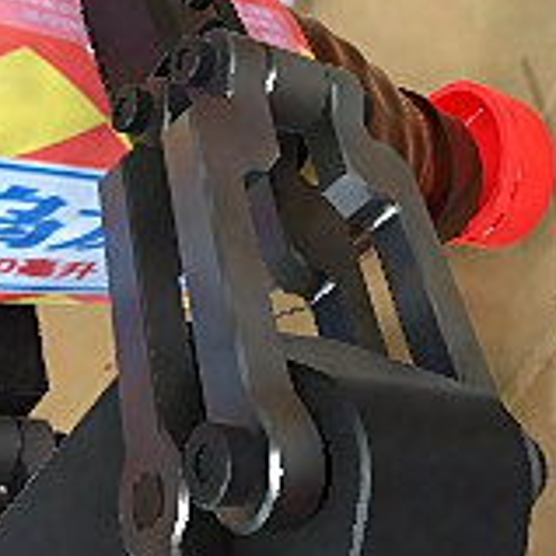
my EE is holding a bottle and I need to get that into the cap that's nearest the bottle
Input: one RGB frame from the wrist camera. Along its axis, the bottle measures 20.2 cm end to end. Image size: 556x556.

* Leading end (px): (427, 176)
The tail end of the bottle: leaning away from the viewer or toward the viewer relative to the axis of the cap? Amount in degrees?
10° toward
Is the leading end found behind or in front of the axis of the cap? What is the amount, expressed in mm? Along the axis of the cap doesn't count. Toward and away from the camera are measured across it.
1.4 mm behind
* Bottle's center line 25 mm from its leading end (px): (359, 163)
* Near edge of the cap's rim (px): (500, 171)
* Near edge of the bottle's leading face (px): (481, 191)
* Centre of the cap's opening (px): (451, 158)
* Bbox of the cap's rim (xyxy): [406, 91, 502, 229]
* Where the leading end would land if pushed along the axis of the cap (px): (442, 180)
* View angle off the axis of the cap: 48°
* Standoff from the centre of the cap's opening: 5.4 mm
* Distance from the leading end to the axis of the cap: 6.0 mm
